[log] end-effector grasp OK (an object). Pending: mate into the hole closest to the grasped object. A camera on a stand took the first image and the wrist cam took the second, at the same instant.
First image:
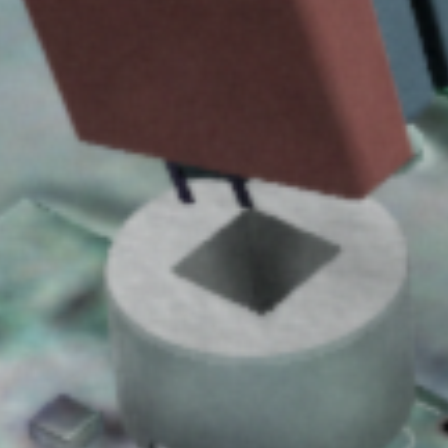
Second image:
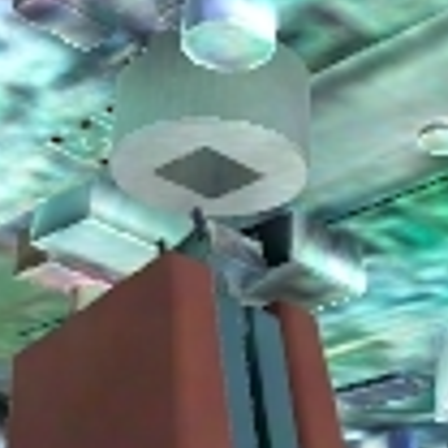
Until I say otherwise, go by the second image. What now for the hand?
Tilt the object's tail end 12° left and 16° farther from the camera, pivoting on its leading end. Then slide it straight in.
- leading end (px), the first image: (252, 175)
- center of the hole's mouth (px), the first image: (256, 259)
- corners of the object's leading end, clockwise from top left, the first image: (181, 204), (253, 143), (323, 146), (250, 209)
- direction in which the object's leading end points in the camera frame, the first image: [0.38, 0.87, 0.33]
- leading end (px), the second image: (205, 237)
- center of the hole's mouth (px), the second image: (209, 174)
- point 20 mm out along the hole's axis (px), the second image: (199, 399)
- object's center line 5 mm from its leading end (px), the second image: (216, 284)
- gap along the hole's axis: 0.0059 m
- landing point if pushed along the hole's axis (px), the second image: (208, 174)
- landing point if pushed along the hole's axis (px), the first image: (258, 260)
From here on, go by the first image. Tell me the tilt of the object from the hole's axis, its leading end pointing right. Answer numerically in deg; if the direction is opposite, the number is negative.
+16
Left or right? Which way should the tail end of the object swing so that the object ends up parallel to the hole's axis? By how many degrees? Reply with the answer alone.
right, 16°
